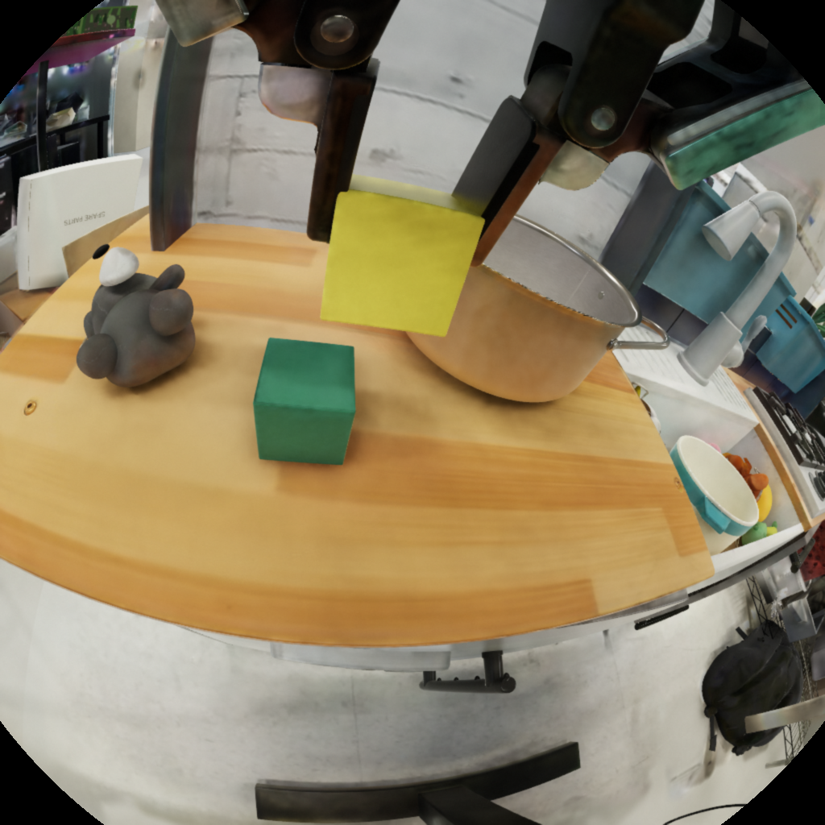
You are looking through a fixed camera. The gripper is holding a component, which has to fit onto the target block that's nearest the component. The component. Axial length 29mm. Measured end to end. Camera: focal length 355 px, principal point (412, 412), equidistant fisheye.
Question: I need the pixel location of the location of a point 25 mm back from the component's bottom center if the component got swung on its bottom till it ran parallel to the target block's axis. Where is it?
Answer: (408, 210)
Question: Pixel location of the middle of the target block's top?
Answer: (307, 370)
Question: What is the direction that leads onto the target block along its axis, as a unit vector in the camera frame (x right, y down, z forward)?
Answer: [-0.28, 0.64, 0.72]
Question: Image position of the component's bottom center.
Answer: (381, 300)
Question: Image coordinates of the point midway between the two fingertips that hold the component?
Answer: (395, 234)
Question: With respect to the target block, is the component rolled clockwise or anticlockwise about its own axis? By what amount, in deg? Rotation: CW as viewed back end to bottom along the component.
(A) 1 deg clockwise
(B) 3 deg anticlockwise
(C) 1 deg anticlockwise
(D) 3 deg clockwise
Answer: D
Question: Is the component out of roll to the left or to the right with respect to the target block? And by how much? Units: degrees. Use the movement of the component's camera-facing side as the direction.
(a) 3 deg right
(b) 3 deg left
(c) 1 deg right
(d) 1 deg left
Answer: b
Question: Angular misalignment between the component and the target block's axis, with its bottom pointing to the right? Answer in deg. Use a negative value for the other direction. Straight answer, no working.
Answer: 2
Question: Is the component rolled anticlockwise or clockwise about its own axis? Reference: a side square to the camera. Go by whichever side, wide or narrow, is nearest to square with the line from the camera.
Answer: anticlockwise
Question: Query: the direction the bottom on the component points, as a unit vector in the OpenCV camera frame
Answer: [-0.23, 0.71, 0.66]
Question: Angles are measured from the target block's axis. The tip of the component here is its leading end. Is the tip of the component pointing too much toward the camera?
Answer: Yes
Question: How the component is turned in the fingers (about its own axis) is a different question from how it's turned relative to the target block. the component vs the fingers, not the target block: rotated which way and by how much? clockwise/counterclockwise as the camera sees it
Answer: clockwise, 2°
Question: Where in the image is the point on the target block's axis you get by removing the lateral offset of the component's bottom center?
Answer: (317, 290)
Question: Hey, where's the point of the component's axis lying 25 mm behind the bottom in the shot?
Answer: (403, 207)
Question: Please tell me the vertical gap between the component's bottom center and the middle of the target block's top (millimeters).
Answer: 28 mm
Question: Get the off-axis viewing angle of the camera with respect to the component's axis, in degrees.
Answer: 65 deg
